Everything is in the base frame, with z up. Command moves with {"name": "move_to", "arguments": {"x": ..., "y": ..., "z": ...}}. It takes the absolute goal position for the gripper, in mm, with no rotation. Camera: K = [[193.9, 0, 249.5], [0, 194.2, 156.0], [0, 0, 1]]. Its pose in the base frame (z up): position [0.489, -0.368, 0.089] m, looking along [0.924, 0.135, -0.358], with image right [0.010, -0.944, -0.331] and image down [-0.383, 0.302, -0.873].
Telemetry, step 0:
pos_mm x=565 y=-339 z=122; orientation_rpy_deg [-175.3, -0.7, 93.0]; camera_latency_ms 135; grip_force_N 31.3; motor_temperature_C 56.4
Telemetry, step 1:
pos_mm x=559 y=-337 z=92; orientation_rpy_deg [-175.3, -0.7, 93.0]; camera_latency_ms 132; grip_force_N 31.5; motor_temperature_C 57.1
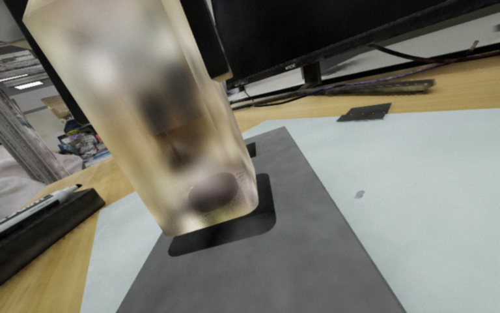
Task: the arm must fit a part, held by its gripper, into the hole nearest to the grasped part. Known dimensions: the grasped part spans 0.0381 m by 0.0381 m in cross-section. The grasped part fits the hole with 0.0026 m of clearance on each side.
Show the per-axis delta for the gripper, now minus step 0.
x=-6 y=2 z=-30
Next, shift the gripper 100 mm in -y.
{"name": "move_to", "arguments": {"x": 559, "y": -437, "z": 92}}
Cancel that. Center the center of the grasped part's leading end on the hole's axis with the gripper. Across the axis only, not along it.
{"name": "move_to", "arguments": {"x": 557, "y": -340, "z": 92}}
